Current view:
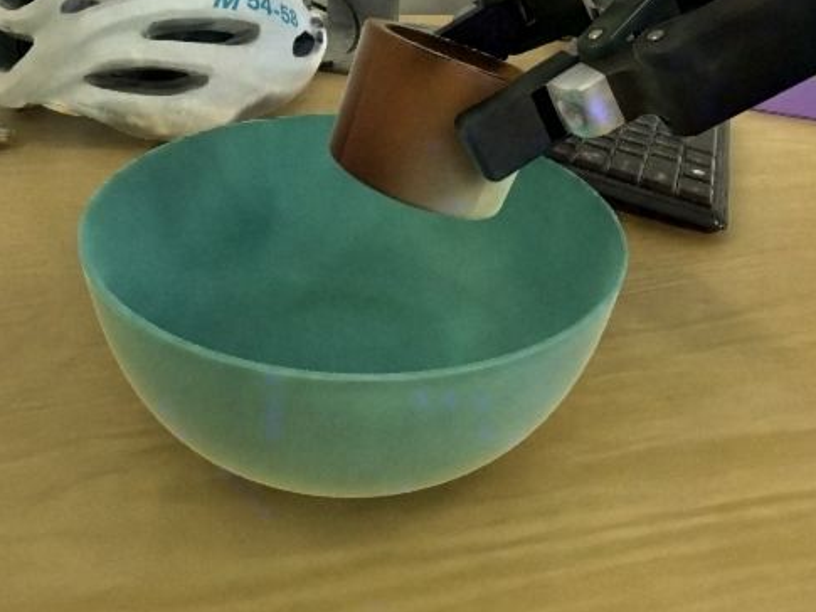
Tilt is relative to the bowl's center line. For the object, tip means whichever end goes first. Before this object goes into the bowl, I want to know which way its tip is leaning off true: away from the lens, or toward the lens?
Toward the lens

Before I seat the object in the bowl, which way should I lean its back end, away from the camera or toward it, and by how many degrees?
Toward the camera, by 7.4 degrees.

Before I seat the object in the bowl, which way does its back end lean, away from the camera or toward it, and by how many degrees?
Away from the camera, by 7.4 degrees.

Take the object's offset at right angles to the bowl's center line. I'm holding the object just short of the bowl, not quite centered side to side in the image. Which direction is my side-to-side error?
Rightward.

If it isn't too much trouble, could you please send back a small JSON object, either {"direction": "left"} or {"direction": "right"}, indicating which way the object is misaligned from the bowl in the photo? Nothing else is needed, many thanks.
{"direction": "right"}

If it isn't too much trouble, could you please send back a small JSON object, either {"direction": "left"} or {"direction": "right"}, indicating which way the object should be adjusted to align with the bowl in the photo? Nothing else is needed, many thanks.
{"direction": "left"}

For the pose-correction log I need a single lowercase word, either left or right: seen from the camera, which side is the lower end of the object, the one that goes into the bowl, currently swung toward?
left

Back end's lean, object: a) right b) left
a
